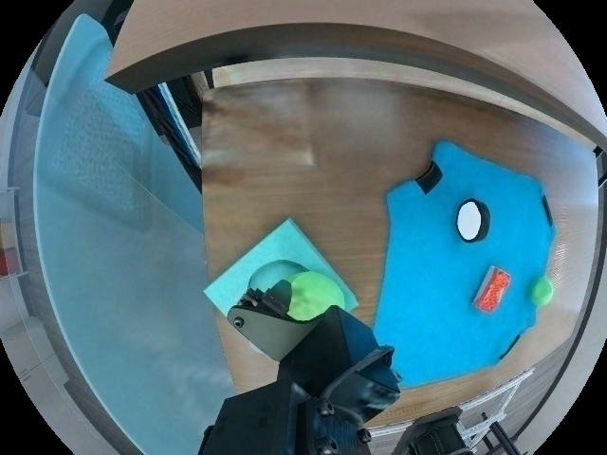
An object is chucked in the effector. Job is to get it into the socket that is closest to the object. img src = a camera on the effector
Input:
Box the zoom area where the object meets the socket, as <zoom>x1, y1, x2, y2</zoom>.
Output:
<zoom>230, 210, 420, 400</zoom>
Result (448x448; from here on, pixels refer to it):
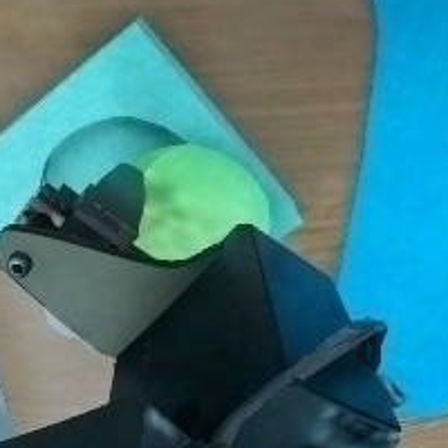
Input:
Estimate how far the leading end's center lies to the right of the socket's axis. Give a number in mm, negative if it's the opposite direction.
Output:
+21.9
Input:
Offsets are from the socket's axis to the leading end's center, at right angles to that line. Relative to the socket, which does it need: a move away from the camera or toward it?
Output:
toward
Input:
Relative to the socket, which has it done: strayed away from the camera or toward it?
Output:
away
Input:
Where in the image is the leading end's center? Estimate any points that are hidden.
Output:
(181, 225)
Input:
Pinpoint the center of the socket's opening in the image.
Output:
(124, 204)
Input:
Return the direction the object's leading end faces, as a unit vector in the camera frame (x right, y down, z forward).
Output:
[0.02, -0.10, 0.99]
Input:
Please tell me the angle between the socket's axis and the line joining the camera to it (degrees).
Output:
26
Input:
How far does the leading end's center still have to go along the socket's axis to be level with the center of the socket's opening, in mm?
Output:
2.7 mm
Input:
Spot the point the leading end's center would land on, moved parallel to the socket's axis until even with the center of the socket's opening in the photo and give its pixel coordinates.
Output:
(181, 222)
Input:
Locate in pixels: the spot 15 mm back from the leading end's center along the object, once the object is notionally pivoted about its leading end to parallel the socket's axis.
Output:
(180, 245)
